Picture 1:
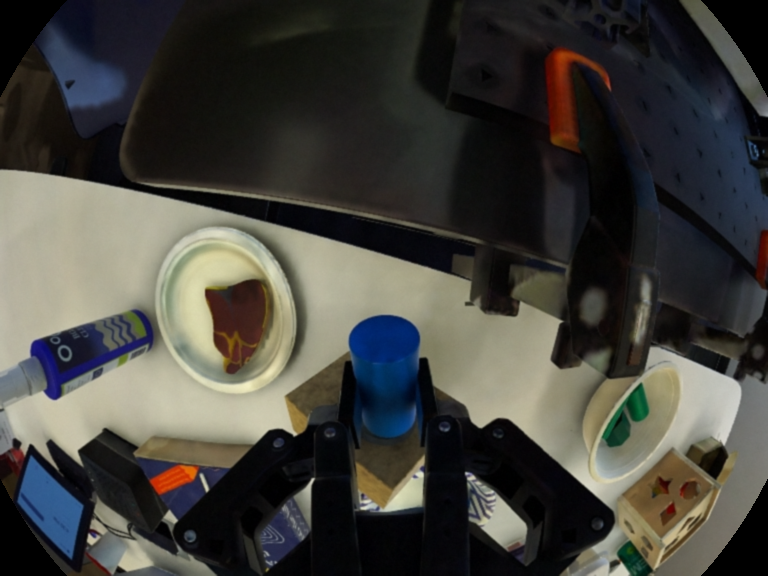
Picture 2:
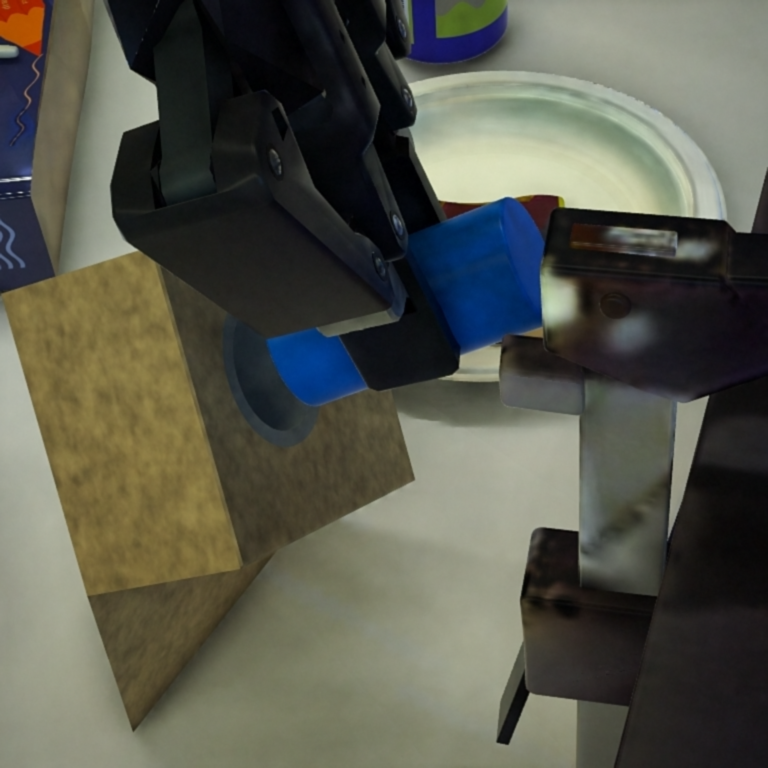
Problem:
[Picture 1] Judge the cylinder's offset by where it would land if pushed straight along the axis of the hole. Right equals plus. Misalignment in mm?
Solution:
3 mm

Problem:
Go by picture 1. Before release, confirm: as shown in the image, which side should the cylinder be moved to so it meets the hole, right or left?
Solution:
Left

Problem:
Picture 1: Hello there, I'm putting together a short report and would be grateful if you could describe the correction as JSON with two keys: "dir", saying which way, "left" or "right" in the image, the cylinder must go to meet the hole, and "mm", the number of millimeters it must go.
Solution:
{"dir": "left", "mm": 3}

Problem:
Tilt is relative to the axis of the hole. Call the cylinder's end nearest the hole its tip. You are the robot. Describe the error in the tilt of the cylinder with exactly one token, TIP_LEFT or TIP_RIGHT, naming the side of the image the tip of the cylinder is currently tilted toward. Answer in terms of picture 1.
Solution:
TIP_RIGHT

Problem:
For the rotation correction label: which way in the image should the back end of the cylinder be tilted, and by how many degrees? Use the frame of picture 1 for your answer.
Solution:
Right, 9°

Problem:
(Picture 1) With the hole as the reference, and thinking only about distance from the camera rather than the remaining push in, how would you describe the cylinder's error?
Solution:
Closer to the camera than the target

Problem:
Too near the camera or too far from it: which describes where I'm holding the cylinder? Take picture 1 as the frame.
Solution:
Too near the camera.
